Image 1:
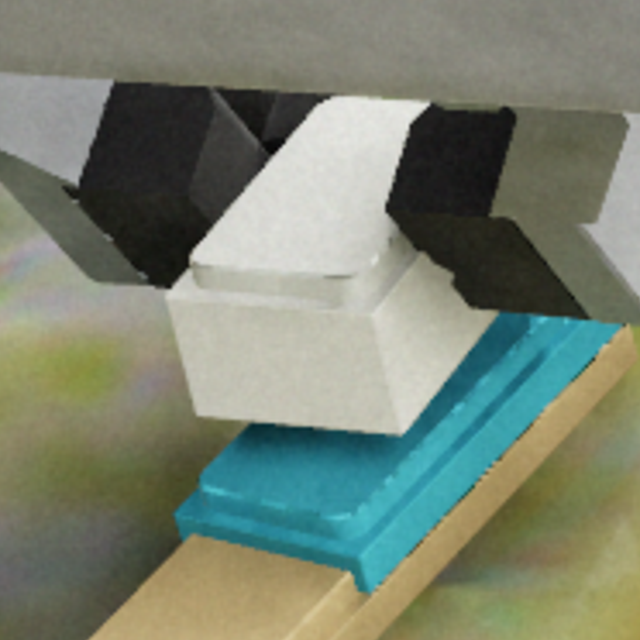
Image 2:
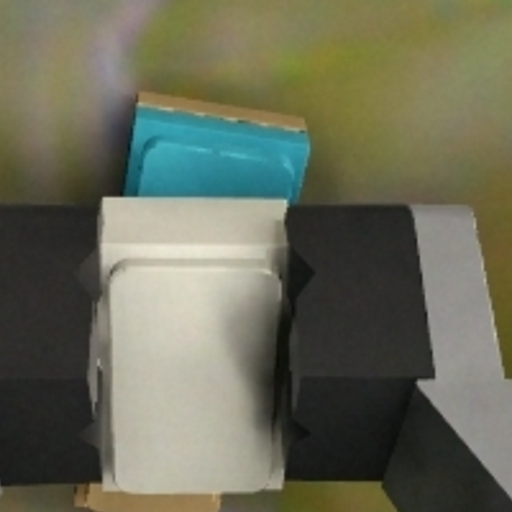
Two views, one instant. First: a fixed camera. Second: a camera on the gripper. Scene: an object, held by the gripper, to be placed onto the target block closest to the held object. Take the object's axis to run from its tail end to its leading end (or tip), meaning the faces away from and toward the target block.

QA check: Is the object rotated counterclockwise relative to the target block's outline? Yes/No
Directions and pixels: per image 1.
Yes
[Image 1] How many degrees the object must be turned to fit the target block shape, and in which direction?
9° clockwise
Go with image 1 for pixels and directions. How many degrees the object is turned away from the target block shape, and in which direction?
9° counterclockwise
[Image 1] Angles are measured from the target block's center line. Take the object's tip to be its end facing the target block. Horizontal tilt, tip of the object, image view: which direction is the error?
Left
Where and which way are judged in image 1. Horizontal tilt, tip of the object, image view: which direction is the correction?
Right
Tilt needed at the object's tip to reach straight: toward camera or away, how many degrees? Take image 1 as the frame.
Away, 3°
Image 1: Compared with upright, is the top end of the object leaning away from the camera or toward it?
away
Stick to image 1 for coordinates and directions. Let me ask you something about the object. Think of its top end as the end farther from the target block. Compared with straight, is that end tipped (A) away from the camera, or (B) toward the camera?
A
